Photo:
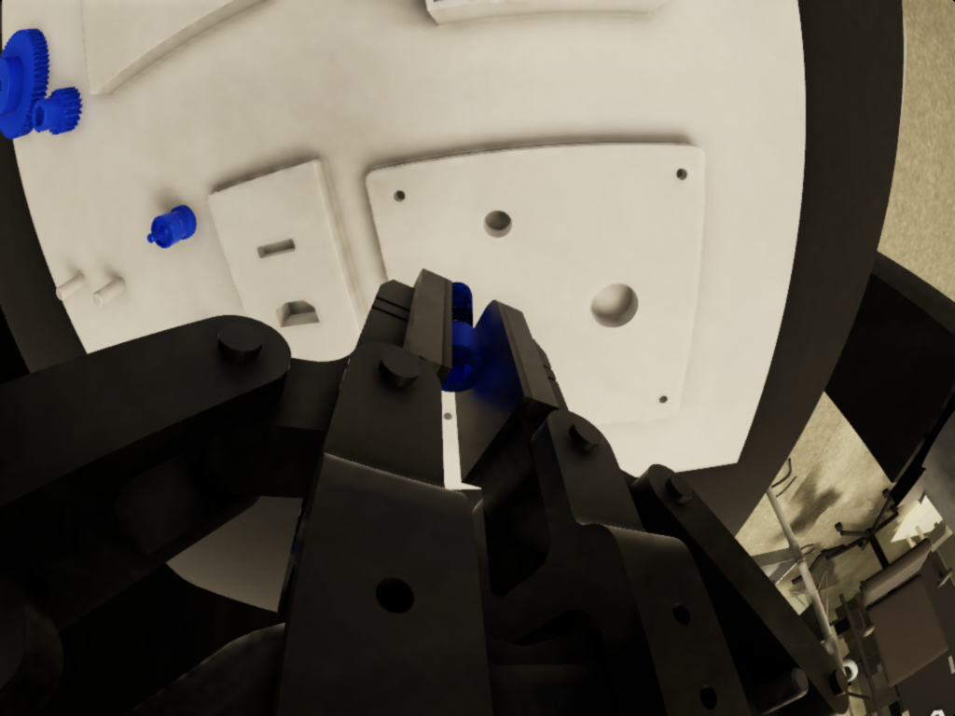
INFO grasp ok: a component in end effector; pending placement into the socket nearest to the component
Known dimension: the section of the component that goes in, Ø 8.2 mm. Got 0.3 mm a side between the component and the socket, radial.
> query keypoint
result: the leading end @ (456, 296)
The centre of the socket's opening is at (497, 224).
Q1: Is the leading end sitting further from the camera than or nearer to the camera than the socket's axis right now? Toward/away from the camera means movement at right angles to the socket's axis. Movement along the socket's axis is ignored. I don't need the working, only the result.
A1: further

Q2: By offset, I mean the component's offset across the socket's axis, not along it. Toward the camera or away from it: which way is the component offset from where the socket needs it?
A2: Away

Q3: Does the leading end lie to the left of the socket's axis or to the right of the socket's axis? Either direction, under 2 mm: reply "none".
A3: left

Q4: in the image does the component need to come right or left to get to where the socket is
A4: right

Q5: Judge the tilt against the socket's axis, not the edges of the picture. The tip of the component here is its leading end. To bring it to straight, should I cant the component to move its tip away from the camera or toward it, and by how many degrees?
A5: Tip away from the camera, 5°

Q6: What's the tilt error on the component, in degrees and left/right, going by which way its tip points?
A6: 6° left

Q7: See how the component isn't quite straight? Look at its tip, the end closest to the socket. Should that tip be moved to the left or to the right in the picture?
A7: Right
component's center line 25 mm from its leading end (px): (453, 359)
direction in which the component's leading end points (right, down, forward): [-0.02, -0.63, 0.77]
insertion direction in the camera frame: [0.07, -0.55, 0.84]
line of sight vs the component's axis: 31 degrees

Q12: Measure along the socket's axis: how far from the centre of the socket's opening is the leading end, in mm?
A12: Hard to tell from nearly end-on: roughly 22 to 36 mm. A side view would help.
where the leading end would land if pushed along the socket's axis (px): (467, 253)
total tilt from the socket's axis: 8 degrees
